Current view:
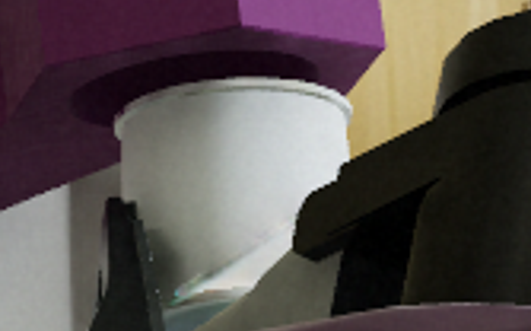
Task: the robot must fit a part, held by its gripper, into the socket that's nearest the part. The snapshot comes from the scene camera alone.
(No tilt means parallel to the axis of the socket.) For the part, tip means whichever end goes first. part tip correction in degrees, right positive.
-4

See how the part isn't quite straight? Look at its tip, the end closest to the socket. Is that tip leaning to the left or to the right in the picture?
Right

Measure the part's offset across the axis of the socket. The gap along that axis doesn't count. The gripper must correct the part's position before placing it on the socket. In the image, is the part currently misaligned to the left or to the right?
To the right

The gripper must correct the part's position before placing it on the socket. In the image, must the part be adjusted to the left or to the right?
To the left

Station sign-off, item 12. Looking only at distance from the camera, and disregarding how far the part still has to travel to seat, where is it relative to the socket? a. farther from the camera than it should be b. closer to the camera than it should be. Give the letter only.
a
